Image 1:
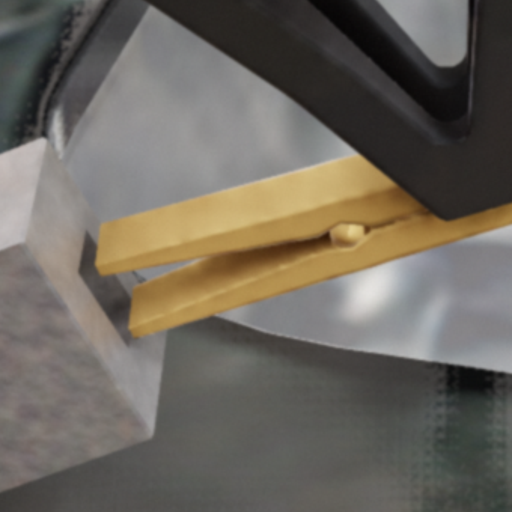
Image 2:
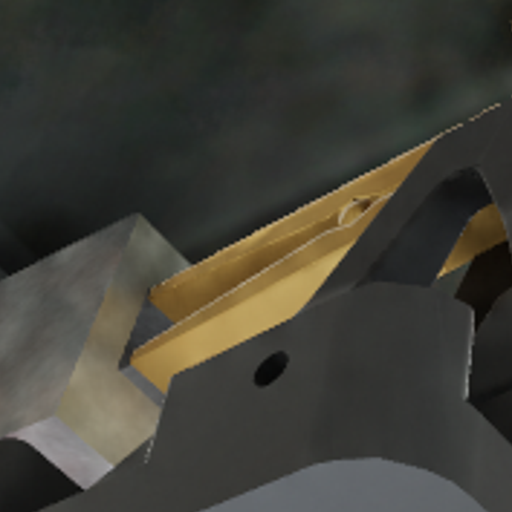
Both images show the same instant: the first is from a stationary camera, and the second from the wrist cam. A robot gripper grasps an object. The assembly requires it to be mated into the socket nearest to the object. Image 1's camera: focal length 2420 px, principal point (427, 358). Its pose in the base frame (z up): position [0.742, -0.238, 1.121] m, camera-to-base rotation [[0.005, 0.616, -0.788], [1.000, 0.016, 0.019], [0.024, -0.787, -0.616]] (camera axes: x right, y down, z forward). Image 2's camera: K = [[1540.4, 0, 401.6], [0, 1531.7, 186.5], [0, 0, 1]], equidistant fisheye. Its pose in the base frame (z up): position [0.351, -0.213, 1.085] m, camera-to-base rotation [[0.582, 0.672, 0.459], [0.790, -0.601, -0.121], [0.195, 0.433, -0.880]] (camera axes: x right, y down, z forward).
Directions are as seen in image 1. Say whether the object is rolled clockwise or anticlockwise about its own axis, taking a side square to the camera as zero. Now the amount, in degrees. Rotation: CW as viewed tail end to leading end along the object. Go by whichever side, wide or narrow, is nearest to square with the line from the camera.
anticlockwise, 34°
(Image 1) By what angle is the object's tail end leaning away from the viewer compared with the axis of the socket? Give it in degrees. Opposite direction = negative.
4
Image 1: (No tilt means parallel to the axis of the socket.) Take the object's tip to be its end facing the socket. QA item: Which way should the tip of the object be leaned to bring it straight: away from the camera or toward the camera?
The tip should be leaned 4° away from the camera.
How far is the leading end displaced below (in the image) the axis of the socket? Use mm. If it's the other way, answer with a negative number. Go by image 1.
-0.6
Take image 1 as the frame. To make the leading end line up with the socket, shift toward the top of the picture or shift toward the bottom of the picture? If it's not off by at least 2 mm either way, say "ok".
ok
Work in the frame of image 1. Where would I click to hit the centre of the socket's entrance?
(107, 289)
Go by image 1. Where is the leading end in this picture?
(117, 281)
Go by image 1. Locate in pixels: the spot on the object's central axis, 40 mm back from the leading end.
(364, 210)
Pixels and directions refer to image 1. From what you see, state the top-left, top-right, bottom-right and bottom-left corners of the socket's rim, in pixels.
(86, 229), (135, 305), (128, 349), (78, 272)
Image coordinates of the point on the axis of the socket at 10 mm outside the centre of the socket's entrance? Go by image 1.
(165, 267)
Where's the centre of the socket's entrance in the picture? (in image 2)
(159, 352)
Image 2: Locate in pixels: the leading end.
(165, 347)
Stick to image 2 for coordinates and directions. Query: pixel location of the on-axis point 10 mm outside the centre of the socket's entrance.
(211, 330)
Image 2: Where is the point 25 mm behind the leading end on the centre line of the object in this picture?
(304, 276)
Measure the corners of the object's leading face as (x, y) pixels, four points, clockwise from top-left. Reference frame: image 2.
(151, 288), (199, 332), (181, 408), (129, 363)
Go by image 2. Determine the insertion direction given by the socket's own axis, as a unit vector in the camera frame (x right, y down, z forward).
[-0.80, 0.36, 0.49]
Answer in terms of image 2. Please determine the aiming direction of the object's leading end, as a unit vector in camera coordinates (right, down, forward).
[-0.80, 0.43, 0.42]
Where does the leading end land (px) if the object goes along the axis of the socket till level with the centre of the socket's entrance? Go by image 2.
(156, 351)
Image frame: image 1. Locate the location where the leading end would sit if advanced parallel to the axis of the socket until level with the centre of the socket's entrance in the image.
(106, 285)
